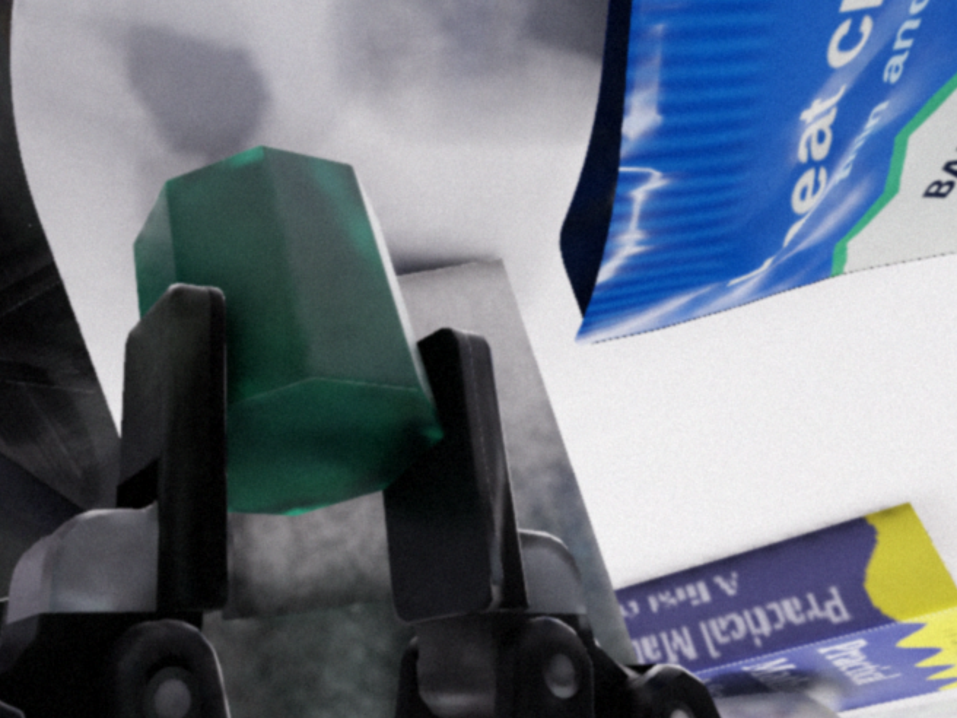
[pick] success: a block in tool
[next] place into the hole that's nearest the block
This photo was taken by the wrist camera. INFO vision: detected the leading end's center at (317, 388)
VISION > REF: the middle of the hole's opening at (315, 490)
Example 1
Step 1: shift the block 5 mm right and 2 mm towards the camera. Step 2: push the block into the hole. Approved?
No. That move goes the wrong way. Swing the block's back end 12° right, pivoting on its leading end. Turn it 3° clockwise, as seen from its back end. Shift the block 5 mm left and 2 mm towards the camera. Then guide it straight in.
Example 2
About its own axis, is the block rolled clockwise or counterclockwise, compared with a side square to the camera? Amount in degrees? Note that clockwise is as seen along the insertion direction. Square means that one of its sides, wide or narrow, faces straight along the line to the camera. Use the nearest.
clockwise, 21°
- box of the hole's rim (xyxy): [205, 373, 445, 626]
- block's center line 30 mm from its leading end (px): (251, 297)
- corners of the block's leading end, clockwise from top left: (247, 306), (343, 272), (401, 486), (285, 521)
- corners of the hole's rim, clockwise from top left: (205, 407), (397, 373), (445, 588), (221, 626)
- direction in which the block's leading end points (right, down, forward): [0.33, 0.55, 0.77]
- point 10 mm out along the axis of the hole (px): (310, 469)
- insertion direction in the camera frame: [0.13, 0.60, 0.79]
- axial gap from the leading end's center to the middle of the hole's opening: 35 mm
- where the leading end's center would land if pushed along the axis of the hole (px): (336, 473)
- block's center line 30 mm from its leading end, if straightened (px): (293, 285)
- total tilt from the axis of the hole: 12°
